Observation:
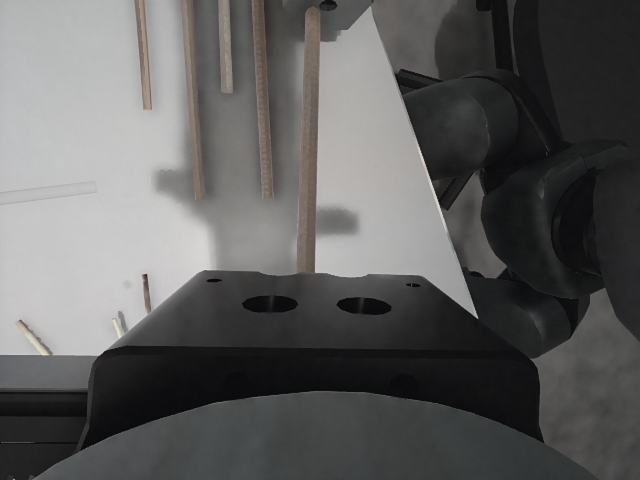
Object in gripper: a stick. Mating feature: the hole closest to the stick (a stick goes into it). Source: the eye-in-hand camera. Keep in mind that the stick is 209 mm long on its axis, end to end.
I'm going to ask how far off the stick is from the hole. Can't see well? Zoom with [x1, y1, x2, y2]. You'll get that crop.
[270, 0, 370, 100]
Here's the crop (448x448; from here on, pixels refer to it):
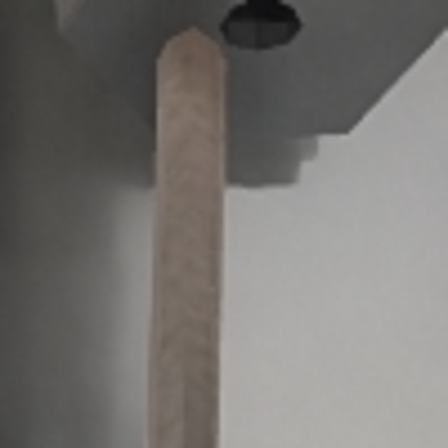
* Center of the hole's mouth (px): [261, 25]
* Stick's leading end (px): [191, 58]
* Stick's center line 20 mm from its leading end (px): [187, 204]
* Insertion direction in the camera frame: [-0.06, -0.99, 0.09]
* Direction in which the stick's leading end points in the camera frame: [0.01, -0.95, 0.31]
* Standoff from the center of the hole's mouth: 3 mm
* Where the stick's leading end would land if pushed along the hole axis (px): [189, 28]
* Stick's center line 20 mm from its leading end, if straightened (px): [202, 234]
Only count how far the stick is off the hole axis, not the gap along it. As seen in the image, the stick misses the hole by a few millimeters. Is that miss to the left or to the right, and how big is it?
To the left, 8 mm
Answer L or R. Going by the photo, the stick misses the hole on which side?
L
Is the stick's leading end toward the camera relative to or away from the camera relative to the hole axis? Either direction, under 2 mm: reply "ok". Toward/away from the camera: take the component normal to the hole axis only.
ok
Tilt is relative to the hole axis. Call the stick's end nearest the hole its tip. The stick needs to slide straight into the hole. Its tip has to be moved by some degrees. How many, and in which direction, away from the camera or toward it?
13 degrees, toward the camera.
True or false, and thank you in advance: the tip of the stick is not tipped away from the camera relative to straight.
False
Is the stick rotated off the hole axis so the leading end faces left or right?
Right
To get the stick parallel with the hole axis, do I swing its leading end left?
Yes
